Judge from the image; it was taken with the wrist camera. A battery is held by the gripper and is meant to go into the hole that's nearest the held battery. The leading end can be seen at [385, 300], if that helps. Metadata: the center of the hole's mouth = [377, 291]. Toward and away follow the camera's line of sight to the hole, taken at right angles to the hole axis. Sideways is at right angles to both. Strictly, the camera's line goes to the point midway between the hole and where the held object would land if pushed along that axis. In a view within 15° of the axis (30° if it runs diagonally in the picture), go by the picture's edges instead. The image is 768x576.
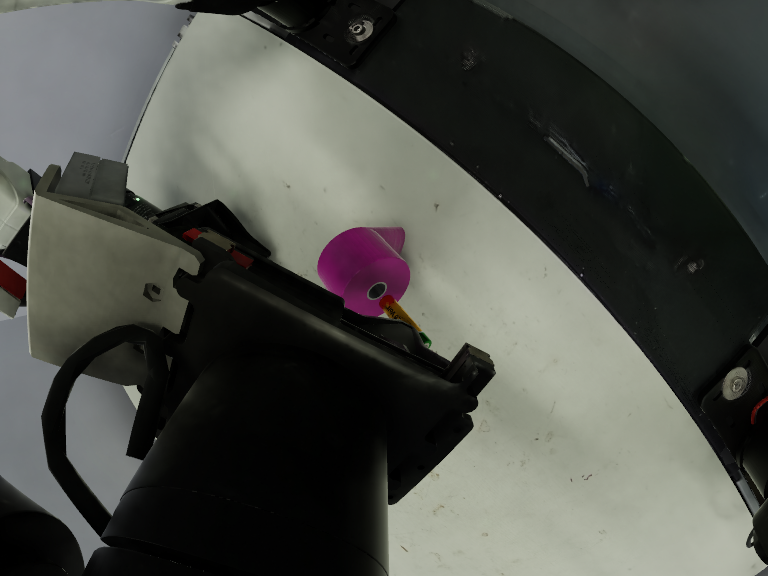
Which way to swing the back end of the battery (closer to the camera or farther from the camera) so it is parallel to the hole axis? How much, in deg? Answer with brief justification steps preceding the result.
If it were straight, the battery would be seen about 55° from end-on
It's seen about 52° from end-on
Its back end leans 55 - 52 = 3° closer to the camera, so its leading end points farther from the camera
Answer: 3° farther
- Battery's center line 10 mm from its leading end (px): [394, 310]
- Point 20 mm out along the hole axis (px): [393, 311]
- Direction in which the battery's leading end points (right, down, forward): [-0.50, -0.58, 0.64]
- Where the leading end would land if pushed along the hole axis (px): [377, 290]
